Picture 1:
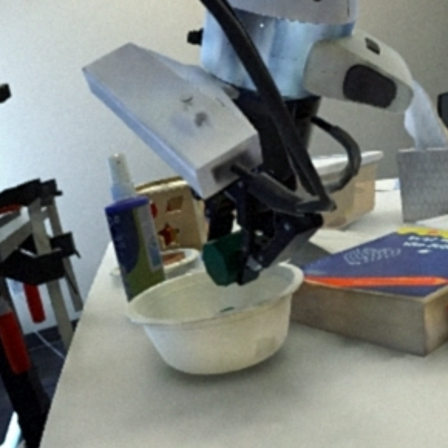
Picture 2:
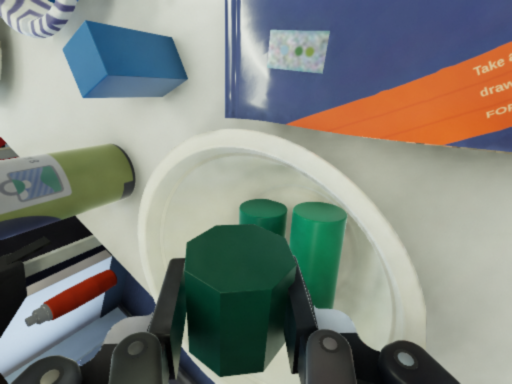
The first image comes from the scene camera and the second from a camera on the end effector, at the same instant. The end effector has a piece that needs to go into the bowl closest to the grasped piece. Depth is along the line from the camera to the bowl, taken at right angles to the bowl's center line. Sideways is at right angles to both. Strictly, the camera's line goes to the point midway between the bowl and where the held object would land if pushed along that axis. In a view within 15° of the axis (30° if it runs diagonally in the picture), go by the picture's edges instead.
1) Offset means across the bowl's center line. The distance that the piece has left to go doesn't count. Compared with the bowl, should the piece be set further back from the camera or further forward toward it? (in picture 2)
Further back
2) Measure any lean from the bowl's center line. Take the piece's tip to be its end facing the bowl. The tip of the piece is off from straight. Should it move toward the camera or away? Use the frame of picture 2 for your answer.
away
